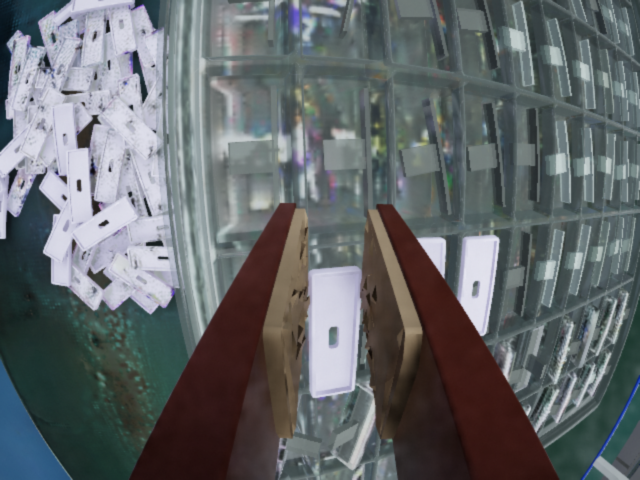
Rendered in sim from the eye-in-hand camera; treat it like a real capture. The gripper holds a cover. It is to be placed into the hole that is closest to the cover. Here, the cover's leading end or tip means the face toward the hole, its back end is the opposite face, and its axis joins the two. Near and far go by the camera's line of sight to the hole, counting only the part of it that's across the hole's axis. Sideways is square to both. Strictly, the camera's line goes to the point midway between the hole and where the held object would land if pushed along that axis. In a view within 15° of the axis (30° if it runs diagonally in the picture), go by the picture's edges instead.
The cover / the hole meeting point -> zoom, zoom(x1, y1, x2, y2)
zoom(150, 130, 430, 410)
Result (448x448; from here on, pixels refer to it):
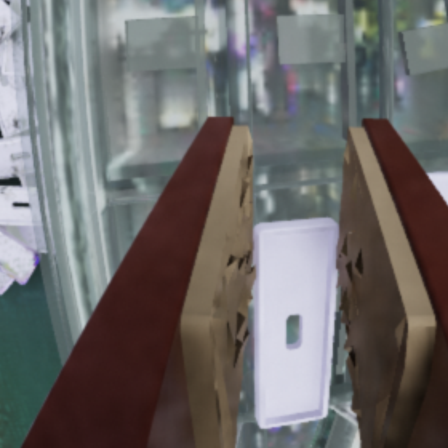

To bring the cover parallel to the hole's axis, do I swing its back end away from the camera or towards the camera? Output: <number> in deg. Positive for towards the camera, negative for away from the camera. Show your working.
If it were straight, the cover would be seen about 34° from end-on
It's seen about 36° from end-on
Its back end leans 36 - 34 = 2° away from the camera, so its leading end points towards the camera
Answer: +2

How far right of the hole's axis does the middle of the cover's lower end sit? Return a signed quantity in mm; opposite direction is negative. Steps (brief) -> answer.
Leading end at (291, 327), hole at (322, 303)
Gap along the axis ≈ 4.8 mm
Pushed straight in, it lands at (282, 313)
Its miss has a component of 38.1 px left
Scale that way ≈ 6.06 px/mm
Offset = 38.1 / 6.06 = 6.3 mm
Answer: -6.3

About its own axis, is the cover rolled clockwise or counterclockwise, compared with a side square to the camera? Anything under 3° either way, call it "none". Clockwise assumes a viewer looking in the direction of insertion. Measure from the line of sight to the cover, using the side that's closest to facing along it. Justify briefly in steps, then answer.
Across its leading end, its midline runs from (253, 332) to (327, 321)
Square to the camera, that would run from (257, 345) to (324, 308)
So it's rolled about 25° clockwise
Answer: clockwise

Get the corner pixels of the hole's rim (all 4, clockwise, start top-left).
(254, 191), (383, 177), (373, 387), (265, 410)

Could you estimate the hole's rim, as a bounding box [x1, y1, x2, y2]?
[254, 177, 383, 410]

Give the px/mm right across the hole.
6.0

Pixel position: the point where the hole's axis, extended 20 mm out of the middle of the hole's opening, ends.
(372, 367)
